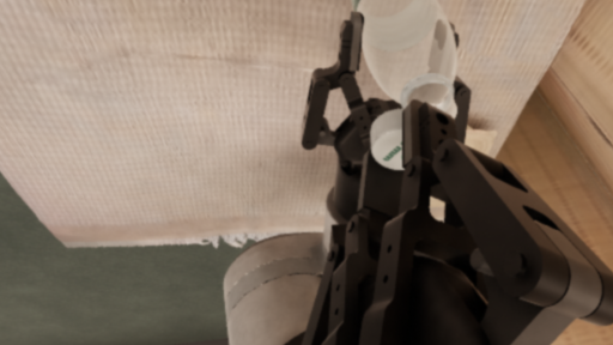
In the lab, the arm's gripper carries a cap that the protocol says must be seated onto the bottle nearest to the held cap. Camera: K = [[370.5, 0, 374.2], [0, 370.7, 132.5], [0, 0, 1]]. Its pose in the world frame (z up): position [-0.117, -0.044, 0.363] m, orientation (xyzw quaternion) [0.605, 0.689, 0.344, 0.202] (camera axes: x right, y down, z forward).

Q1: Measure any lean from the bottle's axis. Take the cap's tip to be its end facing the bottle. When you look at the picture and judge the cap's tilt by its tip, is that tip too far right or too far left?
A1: The tip is too far right.
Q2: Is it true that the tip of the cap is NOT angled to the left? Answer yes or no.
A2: yes
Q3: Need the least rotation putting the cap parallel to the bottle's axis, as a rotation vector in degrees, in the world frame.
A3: [-8, -1, 0]
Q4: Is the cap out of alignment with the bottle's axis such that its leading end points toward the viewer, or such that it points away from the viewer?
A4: Away
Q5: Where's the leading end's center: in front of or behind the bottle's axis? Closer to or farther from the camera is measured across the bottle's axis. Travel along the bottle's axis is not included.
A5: In front
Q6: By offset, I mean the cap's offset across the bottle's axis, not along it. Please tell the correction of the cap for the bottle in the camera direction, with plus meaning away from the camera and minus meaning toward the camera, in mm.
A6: +16.2 mm
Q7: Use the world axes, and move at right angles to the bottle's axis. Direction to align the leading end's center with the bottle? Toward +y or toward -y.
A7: +y
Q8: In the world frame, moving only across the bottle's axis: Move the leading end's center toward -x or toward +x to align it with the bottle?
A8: +x
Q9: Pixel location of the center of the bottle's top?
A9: x=434, y=115
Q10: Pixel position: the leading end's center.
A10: x=401, y=131
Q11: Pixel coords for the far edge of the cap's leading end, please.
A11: x=408, y=151
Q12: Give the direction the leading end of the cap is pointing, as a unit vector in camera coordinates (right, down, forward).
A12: [0.01, -0.72, 0.70]
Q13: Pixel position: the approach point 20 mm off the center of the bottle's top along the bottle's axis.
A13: x=444, y=141
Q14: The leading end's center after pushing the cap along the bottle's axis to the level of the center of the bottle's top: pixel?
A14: x=394, y=105
